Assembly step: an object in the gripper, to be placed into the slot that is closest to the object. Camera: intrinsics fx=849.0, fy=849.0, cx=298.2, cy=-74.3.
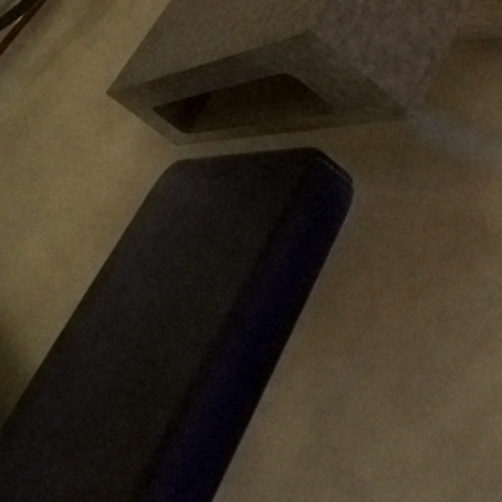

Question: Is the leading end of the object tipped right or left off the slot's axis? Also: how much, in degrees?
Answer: 1 degree left
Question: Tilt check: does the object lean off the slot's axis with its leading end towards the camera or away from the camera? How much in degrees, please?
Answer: 1 degree away
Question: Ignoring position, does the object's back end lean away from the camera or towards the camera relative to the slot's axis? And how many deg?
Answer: 1 degree towards
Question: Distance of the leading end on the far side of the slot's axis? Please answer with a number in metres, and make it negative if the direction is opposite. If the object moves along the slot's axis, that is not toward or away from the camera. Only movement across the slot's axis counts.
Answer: -0.0032
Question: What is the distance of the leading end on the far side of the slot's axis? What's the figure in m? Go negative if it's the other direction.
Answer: -0.0032
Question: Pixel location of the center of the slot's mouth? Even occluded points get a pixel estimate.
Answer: x=227, y=108
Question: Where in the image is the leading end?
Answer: x=252, y=162
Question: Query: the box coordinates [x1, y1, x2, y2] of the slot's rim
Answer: [155, 74, 329, 133]
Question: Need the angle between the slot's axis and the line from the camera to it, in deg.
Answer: 73
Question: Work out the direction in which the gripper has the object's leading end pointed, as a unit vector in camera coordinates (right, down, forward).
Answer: [0.46, -0.73, 0.51]
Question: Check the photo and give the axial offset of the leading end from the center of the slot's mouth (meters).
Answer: 0.0088
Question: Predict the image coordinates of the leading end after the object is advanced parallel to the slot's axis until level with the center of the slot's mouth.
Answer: x=270, y=130
